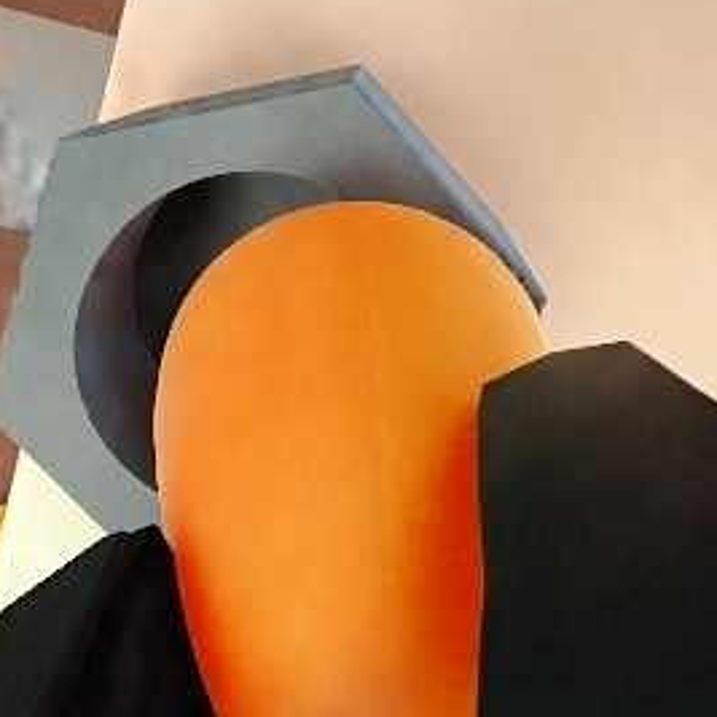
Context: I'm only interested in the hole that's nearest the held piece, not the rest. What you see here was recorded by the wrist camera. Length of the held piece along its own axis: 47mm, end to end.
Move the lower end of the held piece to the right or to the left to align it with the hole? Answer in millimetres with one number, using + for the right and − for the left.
-10

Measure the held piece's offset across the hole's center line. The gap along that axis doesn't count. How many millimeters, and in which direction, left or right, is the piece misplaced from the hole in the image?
10 mm, right

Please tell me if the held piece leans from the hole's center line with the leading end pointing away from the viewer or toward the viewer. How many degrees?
Toward, 13°

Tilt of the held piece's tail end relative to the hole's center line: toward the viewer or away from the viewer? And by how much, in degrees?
Away, 13°

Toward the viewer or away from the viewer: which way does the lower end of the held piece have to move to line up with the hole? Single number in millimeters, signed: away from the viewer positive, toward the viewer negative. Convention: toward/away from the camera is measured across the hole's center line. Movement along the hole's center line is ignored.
2

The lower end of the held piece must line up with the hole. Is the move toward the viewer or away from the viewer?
Away
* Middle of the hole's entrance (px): (260, 356)
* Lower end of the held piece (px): (358, 373)
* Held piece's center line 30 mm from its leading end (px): (381, 605)
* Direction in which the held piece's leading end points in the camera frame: [-0.07, -0.42, 0.91]
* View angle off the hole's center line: 19°
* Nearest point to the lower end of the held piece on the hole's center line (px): (254, 374)
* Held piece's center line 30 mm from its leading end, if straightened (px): (348, 515)
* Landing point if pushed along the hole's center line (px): (360, 356)
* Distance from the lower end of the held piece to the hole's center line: 10 mm
